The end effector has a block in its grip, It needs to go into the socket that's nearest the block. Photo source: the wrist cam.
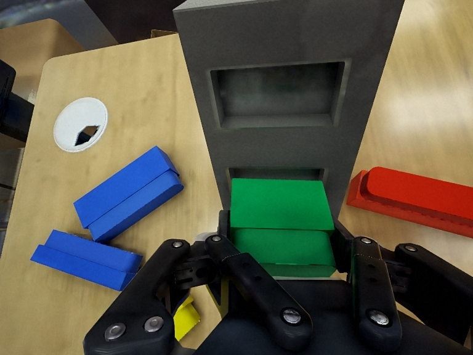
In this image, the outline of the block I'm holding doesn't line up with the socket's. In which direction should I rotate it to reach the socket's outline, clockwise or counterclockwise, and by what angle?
Counterclockwise, 8°.
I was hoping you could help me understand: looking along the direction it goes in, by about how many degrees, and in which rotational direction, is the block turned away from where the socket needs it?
8° clockwise
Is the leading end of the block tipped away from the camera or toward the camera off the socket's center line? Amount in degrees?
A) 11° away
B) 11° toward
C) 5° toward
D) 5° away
C
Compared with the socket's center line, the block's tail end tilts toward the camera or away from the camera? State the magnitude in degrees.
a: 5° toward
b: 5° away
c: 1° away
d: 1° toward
b
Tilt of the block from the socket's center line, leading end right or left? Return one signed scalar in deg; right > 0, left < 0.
-6
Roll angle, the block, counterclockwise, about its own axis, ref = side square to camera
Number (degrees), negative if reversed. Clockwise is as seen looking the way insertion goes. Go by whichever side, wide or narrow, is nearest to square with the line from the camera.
-11
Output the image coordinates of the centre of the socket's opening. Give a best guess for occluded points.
(274, 185)
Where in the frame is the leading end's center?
(274, 192)
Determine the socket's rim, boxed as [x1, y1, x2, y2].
[228, 167, 324, 201]
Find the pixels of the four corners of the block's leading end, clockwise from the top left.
(231, 177), (322, 180), (310, 205), (231, 203)
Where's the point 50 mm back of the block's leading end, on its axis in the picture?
(280, 259)
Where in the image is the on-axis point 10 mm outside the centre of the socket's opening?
(274, 195)
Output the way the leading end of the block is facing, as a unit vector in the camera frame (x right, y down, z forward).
[0.02, -0.76, 0.64]
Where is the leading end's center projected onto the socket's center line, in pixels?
(274, 192)
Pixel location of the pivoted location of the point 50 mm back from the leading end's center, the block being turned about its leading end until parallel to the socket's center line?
(271, 255)
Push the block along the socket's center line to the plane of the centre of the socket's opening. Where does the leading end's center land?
(274, 185)
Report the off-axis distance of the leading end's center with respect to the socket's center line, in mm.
0.5 mm
